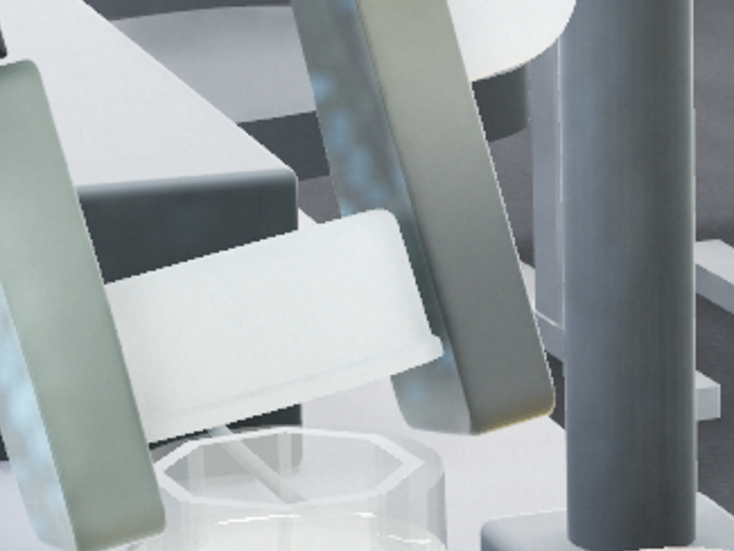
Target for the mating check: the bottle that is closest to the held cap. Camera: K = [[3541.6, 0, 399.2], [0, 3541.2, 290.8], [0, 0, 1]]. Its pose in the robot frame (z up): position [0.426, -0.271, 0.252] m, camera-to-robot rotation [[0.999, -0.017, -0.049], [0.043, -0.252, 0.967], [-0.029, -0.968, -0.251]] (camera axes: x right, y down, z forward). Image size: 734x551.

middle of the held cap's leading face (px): (271, 401)
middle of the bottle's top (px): (283, 467)
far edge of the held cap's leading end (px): (280, 390)
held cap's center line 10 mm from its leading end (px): (236, 278)
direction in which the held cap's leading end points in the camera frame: [0.27, 0.96, 0.03]
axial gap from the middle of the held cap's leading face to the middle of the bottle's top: 5 mm
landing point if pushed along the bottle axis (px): (273, 466)
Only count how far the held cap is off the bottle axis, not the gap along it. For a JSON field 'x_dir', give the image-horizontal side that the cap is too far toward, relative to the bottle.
left
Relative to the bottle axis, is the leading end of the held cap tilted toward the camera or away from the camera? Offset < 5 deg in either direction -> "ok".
toward
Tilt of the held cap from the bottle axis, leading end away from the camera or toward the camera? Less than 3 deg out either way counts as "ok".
toward
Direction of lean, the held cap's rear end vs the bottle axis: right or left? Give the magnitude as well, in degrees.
left, 13 deg
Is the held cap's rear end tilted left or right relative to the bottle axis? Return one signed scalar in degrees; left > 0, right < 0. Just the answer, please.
13
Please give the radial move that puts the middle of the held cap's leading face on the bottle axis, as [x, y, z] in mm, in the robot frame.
[0.8, -0.2, 0.0]
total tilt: 19 deg
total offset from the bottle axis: 1 mm
